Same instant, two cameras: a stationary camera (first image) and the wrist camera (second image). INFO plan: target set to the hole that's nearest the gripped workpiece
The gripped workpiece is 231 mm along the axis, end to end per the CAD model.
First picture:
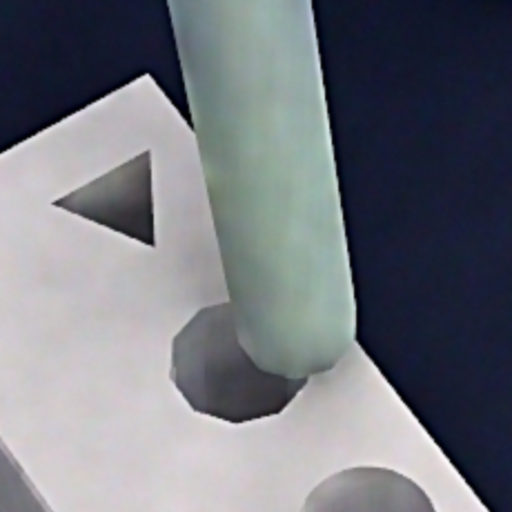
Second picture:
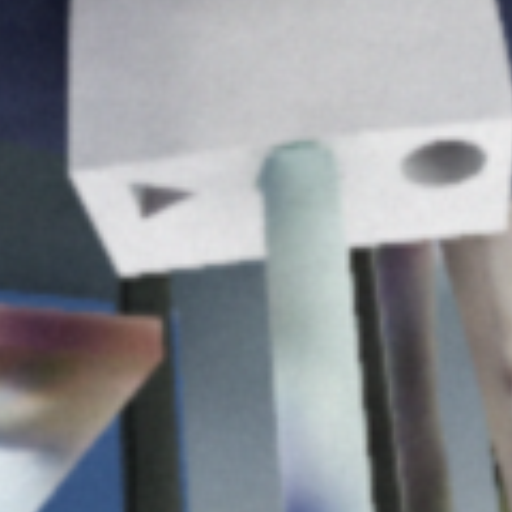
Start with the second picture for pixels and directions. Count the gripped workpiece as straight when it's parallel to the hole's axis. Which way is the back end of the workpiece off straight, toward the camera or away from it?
Away from the camera, by 4°.
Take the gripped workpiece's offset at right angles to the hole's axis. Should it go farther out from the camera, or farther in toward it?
Farther out from the camera, 7 mm.
